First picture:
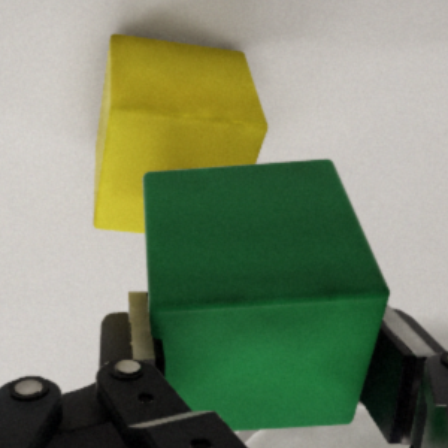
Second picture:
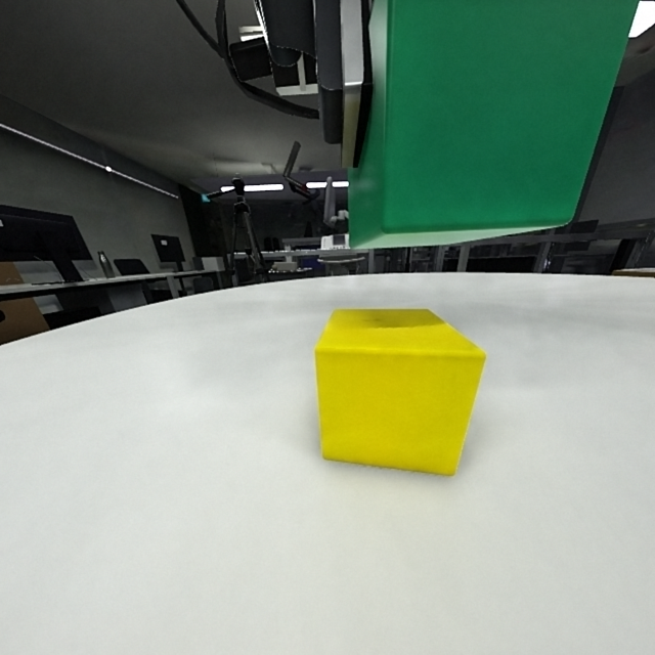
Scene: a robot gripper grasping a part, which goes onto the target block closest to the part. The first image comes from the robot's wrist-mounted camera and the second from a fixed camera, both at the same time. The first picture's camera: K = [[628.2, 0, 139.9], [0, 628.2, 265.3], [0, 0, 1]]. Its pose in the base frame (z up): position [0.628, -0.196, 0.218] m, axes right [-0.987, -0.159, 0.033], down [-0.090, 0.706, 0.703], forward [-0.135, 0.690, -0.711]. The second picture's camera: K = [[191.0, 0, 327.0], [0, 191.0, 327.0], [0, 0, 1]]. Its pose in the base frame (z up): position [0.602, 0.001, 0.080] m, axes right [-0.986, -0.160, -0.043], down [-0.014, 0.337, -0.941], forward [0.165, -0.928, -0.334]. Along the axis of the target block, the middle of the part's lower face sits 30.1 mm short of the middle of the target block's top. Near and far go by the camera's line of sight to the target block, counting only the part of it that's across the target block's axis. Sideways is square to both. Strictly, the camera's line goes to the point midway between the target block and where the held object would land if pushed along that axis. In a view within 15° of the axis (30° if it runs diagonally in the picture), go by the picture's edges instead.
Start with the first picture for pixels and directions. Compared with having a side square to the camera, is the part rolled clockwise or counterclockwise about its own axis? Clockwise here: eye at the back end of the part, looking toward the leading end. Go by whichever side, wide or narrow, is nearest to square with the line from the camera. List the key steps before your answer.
Across its leading end, its midline runs from (147, 240) to (320, 228)
Square to the camera, that would run from (150, 251) to (321, 216)
So it's rolled about 11° clockwise
Final answer: Clockwise

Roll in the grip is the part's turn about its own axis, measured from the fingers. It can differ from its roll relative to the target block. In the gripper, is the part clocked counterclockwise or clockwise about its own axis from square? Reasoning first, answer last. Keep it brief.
Across its leading end, its midline runs from (147, 240) to (320, 228)
Square in the fingers, that would run from (147, 234) to (319, 234)
So it's rolled about 5° counterclockwise
Final answer: Counterclockwise

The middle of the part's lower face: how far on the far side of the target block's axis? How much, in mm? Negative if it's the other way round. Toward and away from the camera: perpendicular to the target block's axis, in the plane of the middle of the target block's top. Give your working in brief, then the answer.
The first picture: leading end at (233, 234), target block at (175, 181)
The second picture: leading end at (426, 241), target block at (385, 322)
Let g be the gap along the axis, d the offset away from the first picture's camera, and s the offset to the right in the first picture
s ≈ 14.9 mm
In the first picture it looks 17.0 mm out along the axis: 0.61 g + 0.79 d - 0.05 s = 17.0
In the second picture it looks 31.0 mm out along the axis: 0.95 g - 0.27 d + 0.15 s = 31.0
Solving: g = 30.1 mm, d = -0.8 mm
Final answer: -0.8

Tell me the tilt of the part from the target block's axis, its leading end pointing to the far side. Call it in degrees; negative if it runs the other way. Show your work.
Leading end at (233, 234)
30 mm back along its center line: (249, 311)
If it were straight, that would be at (250, 313)
The difference has a component of 1.9 px to the near side
At about 2.55 px/mm, that's 1.9 / 2.55 = 0.7 mm
Its back end leans asin(0.7 / 30) = 1° that way, so its leading end points to the far side
Final answer: 1

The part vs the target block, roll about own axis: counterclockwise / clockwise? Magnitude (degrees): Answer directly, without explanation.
13° counterclockwise

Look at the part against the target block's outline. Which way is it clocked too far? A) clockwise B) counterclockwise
B
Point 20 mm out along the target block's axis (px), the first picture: (180, 222)
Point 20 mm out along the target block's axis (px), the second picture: (388, 271)
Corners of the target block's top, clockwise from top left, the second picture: (333, 308), (429, 307), (491, 352), (312, 346)
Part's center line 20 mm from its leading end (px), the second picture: (432, 176)
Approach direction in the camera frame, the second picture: [0.04, 0.94, 0.33]
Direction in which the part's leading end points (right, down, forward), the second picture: [0.05, 0.95, 0.31]
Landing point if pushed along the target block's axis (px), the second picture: (416, 318)
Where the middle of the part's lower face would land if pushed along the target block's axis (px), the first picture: (220, 172)

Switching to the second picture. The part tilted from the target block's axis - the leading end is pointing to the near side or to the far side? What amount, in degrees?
1° to the near side

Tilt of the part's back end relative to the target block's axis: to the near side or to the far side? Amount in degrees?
1° to the far side
